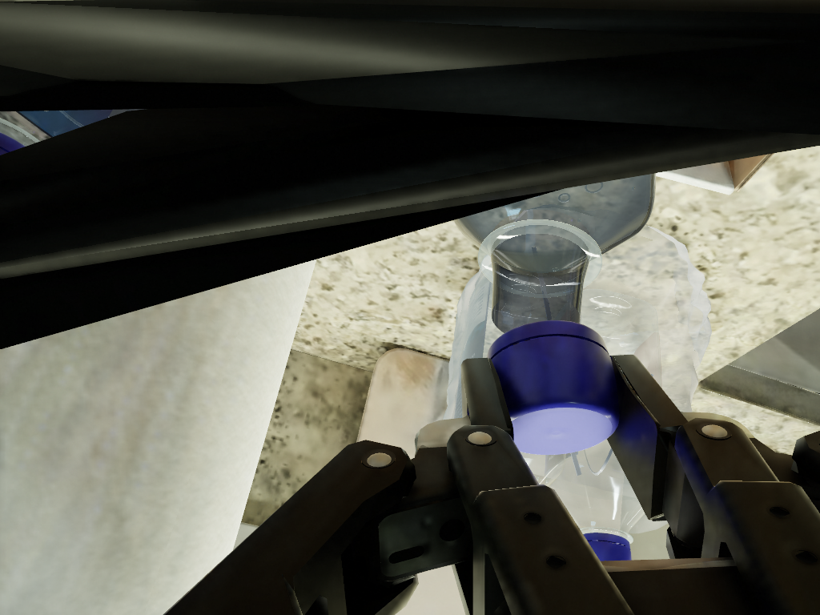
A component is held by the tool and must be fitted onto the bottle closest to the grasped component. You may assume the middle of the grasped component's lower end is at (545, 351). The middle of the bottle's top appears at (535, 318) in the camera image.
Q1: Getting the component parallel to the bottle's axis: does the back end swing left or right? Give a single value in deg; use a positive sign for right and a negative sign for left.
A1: -9

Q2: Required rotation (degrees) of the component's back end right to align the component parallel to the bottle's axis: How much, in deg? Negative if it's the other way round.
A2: -9

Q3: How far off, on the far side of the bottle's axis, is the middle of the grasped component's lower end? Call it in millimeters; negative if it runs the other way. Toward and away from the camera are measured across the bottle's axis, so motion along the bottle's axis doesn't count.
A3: 0

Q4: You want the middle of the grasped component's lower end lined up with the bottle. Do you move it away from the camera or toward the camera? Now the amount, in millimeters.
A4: 0 mm
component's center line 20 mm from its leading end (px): (555, 425)
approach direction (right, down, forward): [0.15, -0.83, 0.54]
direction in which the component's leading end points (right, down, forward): [0.00, -0.81, 0.58]
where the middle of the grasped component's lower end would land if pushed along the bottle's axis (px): (546, 318)
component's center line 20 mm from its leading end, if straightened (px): (541, 426)
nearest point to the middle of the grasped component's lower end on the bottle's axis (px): (533, 351)
